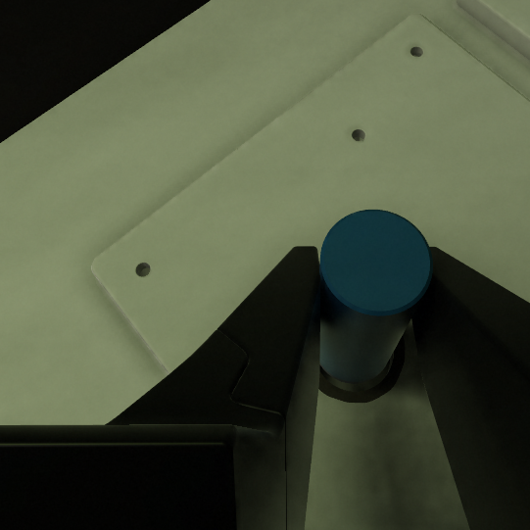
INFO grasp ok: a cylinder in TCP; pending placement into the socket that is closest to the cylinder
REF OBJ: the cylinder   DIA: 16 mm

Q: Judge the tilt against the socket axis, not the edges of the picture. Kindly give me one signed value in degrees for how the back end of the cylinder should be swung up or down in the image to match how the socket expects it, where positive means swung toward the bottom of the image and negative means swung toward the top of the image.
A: +3°
